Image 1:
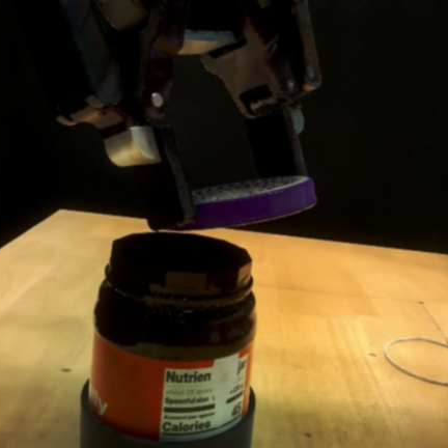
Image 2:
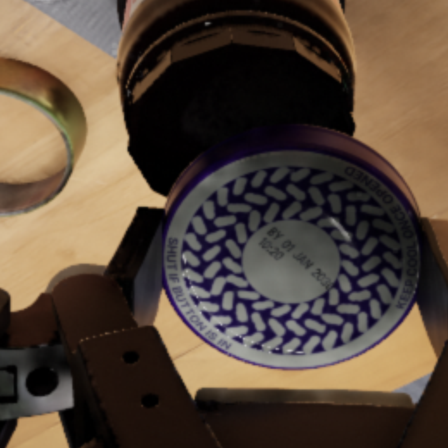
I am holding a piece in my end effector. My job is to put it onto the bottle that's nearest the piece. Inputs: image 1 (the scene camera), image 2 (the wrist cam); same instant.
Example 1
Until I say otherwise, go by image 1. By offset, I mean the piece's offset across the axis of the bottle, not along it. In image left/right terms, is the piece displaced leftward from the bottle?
No
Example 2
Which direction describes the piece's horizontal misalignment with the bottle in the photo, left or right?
Right
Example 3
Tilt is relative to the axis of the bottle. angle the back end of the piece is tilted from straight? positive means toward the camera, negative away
-4.9°
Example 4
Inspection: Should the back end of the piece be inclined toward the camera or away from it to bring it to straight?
The back end should be inclined 4.9° toward the camera.
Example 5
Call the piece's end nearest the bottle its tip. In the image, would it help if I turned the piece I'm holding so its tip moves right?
No
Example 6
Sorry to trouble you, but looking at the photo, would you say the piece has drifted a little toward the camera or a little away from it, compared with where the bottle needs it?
toward
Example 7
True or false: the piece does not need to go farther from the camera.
False
